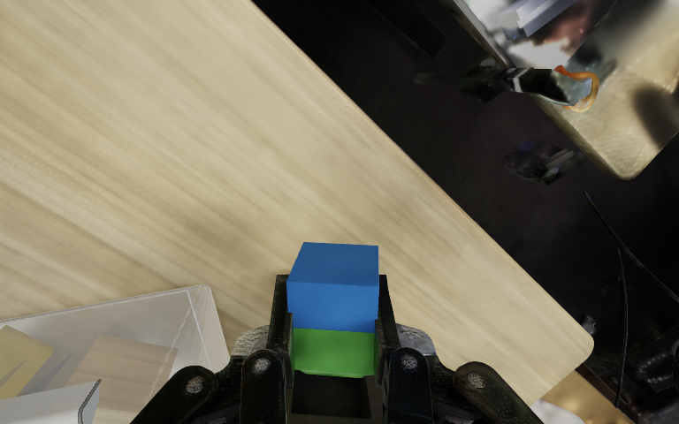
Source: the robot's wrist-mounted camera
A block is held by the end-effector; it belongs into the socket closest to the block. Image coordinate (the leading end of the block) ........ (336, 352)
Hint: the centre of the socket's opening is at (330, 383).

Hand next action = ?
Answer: Swing the block's rear end 8.0° right, pivoting on its leading end. Twist it 7.9° counterclockwise, as seen from its rear end. Then guide it straight in.

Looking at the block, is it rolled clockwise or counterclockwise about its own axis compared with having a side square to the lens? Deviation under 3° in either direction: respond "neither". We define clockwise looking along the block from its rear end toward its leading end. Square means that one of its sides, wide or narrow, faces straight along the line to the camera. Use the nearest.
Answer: Clockwise

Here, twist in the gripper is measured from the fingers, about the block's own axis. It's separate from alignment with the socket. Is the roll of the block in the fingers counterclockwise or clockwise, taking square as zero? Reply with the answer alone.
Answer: Clockwise
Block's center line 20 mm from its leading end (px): (336, 313)
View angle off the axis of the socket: 44.7°
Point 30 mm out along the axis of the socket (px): (340, 328)
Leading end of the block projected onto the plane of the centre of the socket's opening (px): (330, 384)
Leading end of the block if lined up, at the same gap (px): (336, 351)
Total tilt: 8.2°
